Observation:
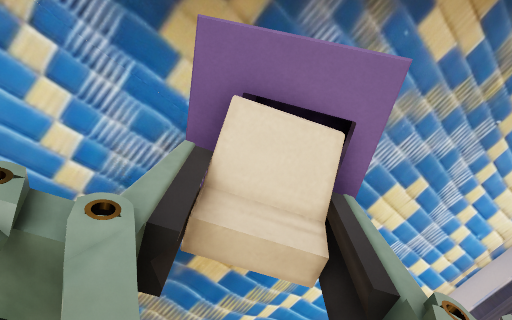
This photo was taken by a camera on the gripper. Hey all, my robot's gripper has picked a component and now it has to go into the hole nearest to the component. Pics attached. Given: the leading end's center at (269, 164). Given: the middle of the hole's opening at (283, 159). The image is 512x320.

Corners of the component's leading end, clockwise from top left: (233, 94), (343, 132), (300, 223), (204, 193)
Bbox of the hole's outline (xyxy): [226, 92, 357, 221]
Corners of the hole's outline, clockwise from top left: (243, 92), (357, 122), (320, 221), (226, 188)
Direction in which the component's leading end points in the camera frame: [0.03, -0.37, 0.93]
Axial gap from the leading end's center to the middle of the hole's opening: 0.010 m
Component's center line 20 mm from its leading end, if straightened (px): (256, 183)
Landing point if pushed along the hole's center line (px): (275, 157)
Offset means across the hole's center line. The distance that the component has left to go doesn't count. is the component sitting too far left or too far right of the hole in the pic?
too far left
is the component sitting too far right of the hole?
no
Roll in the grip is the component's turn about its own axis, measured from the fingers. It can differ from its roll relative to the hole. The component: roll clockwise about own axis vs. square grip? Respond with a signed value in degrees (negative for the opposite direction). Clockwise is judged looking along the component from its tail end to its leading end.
-2
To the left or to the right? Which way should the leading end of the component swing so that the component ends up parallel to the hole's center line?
Right
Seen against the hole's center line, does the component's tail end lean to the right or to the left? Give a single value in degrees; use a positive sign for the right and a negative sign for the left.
16
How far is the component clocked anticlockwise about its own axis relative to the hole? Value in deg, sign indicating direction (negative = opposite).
-7
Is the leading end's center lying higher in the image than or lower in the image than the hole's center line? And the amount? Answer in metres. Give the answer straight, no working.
0.001 m higher
